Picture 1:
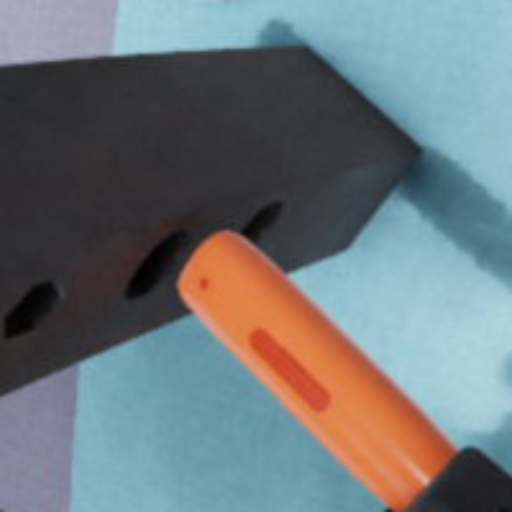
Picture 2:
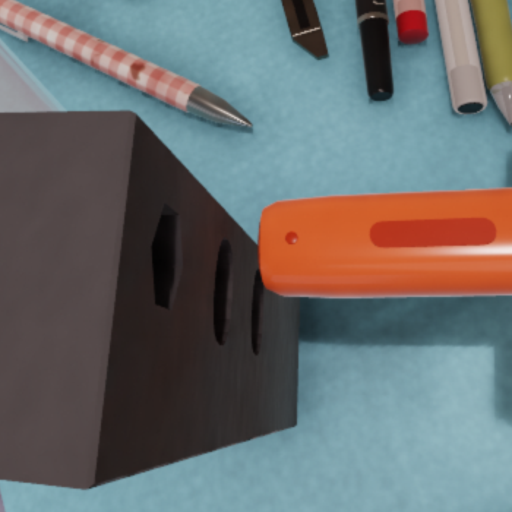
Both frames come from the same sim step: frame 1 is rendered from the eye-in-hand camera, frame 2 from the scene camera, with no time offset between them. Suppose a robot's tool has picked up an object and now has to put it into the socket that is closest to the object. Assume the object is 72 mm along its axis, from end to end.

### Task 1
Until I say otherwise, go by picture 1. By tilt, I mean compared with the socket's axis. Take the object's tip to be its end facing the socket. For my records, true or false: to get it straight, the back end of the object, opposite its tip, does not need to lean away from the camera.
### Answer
False

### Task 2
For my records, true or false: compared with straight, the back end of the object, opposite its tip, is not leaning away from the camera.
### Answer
True

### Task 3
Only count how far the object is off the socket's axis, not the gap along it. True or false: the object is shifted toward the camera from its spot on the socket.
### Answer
True

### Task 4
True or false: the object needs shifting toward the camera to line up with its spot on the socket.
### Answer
False

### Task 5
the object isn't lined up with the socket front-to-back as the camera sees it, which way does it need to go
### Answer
back, away from the camera

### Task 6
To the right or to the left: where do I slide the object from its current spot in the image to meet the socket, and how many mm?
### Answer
To the left, 6 mm

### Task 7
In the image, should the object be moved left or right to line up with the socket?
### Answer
Left
